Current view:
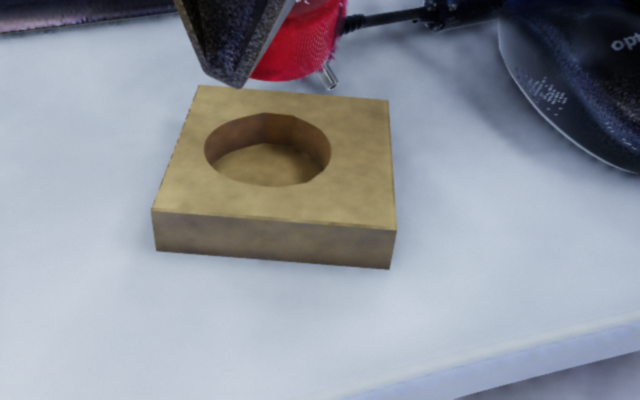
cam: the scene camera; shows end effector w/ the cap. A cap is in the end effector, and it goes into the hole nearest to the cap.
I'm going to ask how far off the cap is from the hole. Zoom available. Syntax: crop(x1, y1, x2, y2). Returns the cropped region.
crop(150, 0, 440, 290)
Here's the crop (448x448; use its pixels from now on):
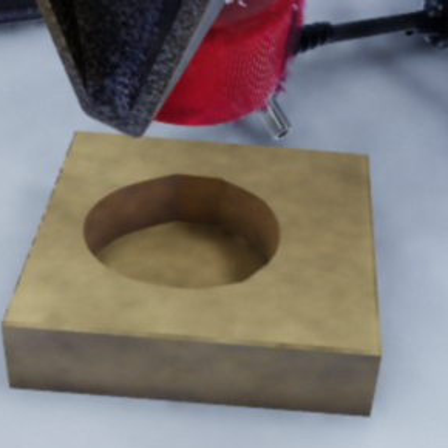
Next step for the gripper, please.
Tilt the cap's tail end 5° left and 12° to the far side, pivoting on its bottom. Move the cap 0.6 mm to the near side. Then guide it straight in.
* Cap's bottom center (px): (187, 65)
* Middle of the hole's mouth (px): (185, 228)
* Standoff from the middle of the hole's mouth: 31.6 mm
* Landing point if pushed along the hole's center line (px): (184, 226)
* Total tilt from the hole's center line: 13°
